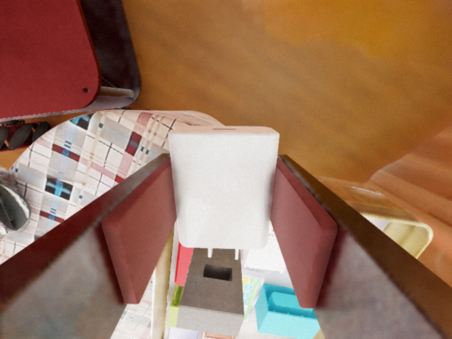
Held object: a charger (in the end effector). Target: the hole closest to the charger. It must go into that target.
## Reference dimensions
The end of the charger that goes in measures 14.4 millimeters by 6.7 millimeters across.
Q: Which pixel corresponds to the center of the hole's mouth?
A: [218, 272]

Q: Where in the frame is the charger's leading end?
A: [223, 256]

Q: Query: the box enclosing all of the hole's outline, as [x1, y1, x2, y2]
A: [202, 263, 232, 281]

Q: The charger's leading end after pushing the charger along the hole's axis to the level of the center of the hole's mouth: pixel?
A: [217, 280]

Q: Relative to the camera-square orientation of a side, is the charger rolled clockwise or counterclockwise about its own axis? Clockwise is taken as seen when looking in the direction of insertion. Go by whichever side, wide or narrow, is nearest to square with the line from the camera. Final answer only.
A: clockwise

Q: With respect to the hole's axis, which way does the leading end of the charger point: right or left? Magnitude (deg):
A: 10.4 deg right

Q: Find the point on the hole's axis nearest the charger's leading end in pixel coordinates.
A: [223, 248]

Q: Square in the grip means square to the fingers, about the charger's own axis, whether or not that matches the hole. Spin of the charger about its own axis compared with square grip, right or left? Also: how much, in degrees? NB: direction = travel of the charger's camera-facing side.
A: 3.2 deg left

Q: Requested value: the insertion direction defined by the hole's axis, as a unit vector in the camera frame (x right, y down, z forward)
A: [-0.19, 0.92, 0.35]

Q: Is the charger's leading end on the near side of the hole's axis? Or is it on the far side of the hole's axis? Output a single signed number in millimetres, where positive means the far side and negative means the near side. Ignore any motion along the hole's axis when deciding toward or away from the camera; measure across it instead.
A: -4.6

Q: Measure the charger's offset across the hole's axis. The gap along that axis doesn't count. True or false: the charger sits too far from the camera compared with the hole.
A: False

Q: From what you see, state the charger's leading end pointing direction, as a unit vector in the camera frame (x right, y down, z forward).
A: [-0.01, 0.94, 0.35]

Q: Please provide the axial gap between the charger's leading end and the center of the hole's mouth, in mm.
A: 16.7

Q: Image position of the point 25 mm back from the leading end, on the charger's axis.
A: [223, 212]
